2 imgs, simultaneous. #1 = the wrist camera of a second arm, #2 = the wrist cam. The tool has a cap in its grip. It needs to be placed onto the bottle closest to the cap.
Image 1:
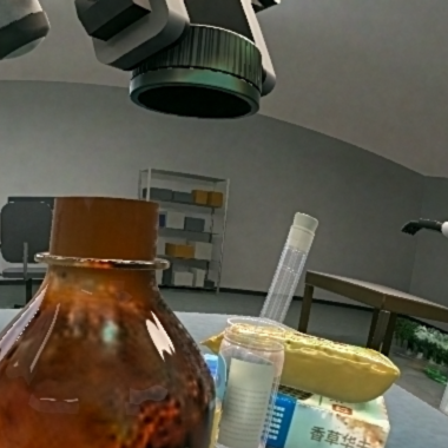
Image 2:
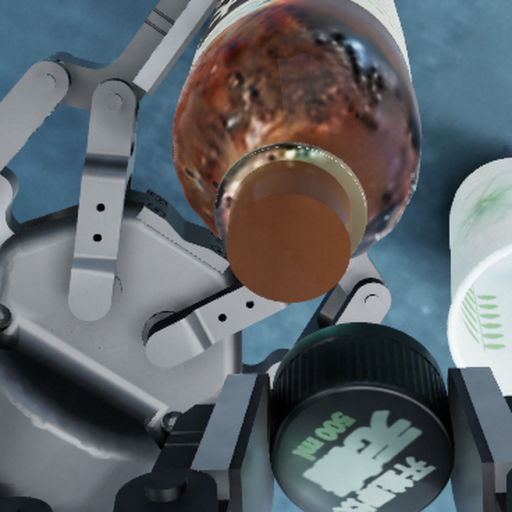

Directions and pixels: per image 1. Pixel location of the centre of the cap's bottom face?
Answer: (194, 103)
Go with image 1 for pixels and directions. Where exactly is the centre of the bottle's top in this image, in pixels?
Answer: (107, 200)
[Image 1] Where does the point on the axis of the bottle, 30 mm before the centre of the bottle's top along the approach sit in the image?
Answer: (113, 84)
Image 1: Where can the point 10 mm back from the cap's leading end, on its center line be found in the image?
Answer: (196, 67)
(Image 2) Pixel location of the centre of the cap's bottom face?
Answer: (358, 394)
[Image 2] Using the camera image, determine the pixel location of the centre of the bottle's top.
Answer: (288, 249)
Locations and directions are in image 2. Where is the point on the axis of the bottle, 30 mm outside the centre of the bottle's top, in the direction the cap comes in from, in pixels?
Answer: (275, 342)
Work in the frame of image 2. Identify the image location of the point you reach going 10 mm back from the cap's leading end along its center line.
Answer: (359, 434)
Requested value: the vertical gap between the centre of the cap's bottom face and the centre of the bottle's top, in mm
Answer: 27
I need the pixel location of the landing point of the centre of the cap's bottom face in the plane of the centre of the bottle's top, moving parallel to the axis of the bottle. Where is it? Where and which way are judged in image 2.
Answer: (358, 306)
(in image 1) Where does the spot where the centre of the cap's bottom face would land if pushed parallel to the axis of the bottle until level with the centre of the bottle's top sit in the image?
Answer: (188, 206)
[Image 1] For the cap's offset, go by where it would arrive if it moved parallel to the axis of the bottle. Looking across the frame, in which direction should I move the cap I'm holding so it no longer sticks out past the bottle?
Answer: To the left.
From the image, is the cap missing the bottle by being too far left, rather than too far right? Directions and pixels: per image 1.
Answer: No
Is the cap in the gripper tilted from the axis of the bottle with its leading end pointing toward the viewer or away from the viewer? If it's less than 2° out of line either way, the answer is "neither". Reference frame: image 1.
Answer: neither
